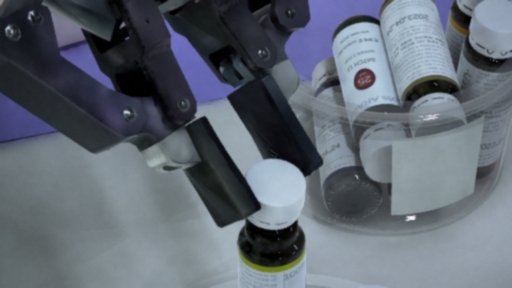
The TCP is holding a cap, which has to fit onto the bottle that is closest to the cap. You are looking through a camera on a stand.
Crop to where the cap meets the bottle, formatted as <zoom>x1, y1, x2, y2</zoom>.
<zoom>210, 150, 320, 260</zoom>
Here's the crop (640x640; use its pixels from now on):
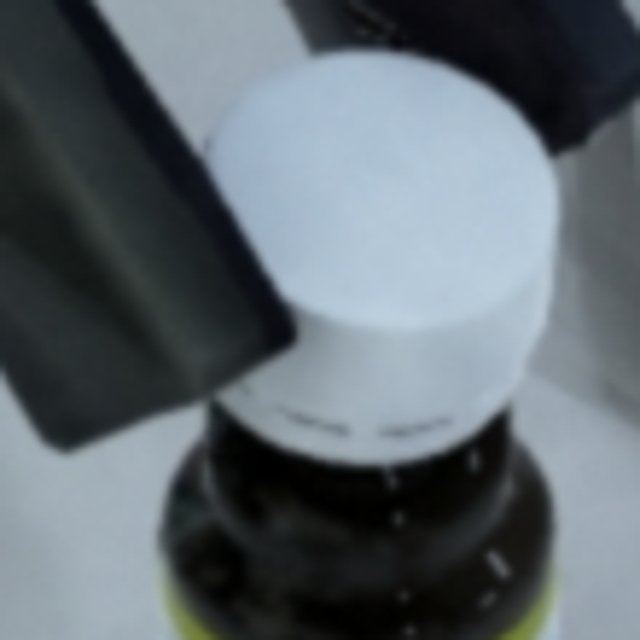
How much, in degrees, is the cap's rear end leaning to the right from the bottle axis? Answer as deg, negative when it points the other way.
7
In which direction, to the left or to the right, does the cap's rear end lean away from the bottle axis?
Right
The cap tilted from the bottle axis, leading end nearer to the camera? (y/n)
No
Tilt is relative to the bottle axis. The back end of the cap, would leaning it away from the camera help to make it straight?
Yes
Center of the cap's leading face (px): [354, 328]
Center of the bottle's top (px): [358, 409]
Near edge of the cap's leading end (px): [351, 466]
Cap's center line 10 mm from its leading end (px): [374, 223]
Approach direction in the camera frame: [0.01, 0.75, 0.67]
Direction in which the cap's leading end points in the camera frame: [-0.11, 0.64, 0.76]
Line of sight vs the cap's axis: 39°
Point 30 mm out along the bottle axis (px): [356, 37]
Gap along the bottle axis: 7 mm
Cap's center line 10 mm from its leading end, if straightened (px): [353, 204]
